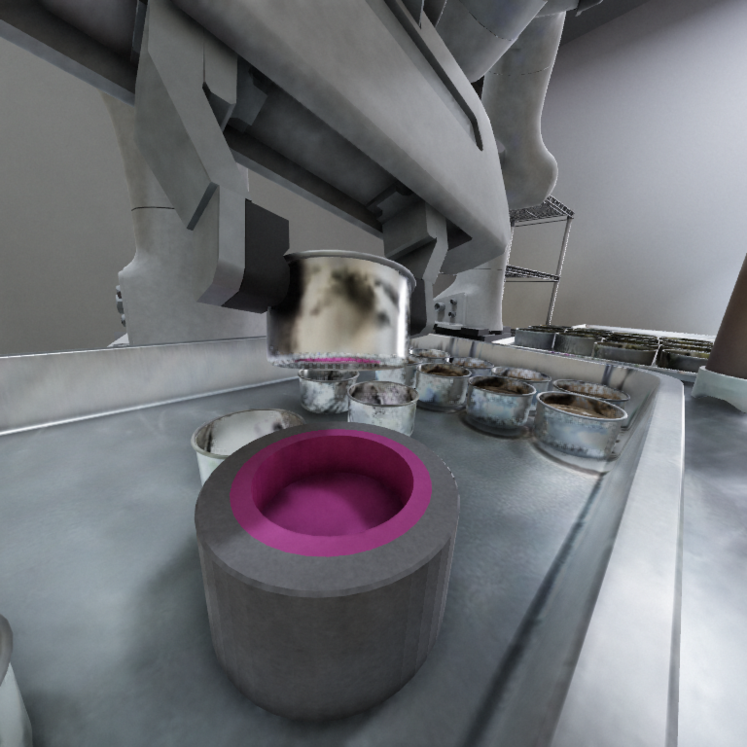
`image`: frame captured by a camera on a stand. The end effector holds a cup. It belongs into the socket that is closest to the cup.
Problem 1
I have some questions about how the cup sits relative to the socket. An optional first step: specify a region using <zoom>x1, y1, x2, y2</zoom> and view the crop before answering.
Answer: <zoom>60, 200, 480, 620</zoom>
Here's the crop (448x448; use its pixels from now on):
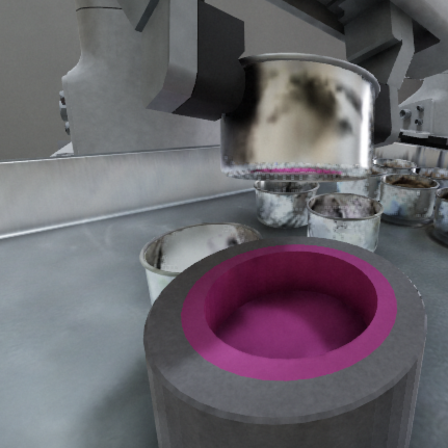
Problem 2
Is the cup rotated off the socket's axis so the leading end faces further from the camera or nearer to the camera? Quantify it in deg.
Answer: 19° nearer
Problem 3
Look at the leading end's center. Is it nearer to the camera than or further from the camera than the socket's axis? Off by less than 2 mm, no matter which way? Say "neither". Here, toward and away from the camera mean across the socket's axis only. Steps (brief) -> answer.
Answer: Leading end at (298, 178), socket at (294, 291)
Gap along the axis ≈ 26.4 mm
Pushed straight in, it lands at (297, 266)
Its miss has a component of 24.4 px further from the camera
Scale that way ≈ 2.08 px/mm
Offset = 24.4 / 2.08 = 11.7 mm
=> further
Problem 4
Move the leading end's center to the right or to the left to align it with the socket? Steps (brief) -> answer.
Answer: Leading end at (298, 178), socket at (294, 291)
Gap along the axis ≈ 26.4 mm
Pushed straight in, it lands at (297, 266)
Its miss has a component of 2.6 px to the right
Scale that way ≈ 3.72 px/mm
Offset = 2.6 / 3.72 = 0.7 mm
=> left
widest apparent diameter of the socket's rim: 174 px
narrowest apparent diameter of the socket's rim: 107 px
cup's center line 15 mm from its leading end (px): (299, 122)
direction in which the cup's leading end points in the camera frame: [-0.01, 1.00, -0.05]
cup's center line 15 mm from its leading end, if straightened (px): (299, 121)
